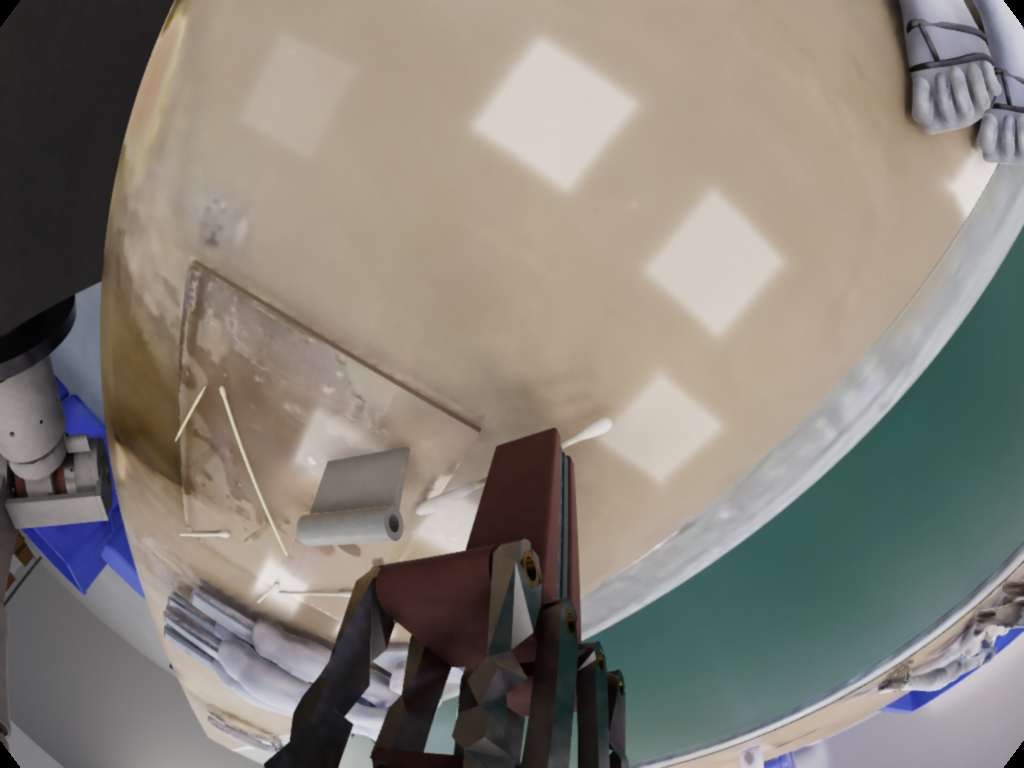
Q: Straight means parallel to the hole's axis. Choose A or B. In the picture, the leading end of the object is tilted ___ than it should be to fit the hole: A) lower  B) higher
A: A
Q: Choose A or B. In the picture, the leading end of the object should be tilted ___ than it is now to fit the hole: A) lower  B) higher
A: B
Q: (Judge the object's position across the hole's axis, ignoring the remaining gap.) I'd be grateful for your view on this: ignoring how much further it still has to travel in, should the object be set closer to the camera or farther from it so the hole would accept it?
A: closer
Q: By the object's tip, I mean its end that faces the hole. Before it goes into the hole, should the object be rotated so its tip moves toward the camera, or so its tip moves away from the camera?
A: It should be rotated so its tip moves away from the camera.
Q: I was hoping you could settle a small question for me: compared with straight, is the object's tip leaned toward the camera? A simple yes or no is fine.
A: Yes
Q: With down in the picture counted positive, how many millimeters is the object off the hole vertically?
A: -3.1 mm
